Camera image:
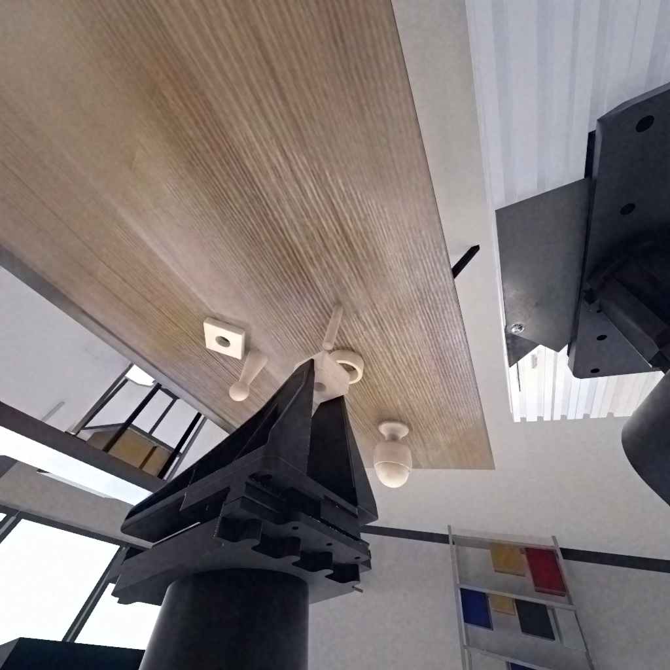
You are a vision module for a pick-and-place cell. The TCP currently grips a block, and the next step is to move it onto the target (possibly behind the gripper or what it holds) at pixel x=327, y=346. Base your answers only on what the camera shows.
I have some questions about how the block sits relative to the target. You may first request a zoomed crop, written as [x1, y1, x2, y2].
[280, 310, 380, 410]
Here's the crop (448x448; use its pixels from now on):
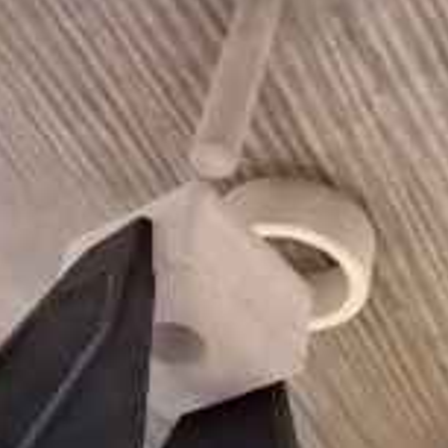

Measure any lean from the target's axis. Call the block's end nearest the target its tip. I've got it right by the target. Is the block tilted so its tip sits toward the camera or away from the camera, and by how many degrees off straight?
Tip away from the camera, 3°

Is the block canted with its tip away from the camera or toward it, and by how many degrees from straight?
Tip away from the camera, 3°

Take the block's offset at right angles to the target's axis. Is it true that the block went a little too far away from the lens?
No

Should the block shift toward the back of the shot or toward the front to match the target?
Toward the back

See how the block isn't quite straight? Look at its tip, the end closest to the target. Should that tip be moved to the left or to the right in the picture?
Right
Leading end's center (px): [192, 267]
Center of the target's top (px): [212, 162]
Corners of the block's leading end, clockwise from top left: [65, 243], [200, 176], [319, 292], [185, 346]
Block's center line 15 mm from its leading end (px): [176, 342]
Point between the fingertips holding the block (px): [185, 305]
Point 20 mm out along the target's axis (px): [187, 248]
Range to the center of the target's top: 20.5 cm
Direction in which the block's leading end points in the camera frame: [0.13, -0.65, 0.75]
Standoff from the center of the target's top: 25 mm
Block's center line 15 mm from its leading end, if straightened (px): [170, 344]
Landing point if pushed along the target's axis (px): [224, 156]
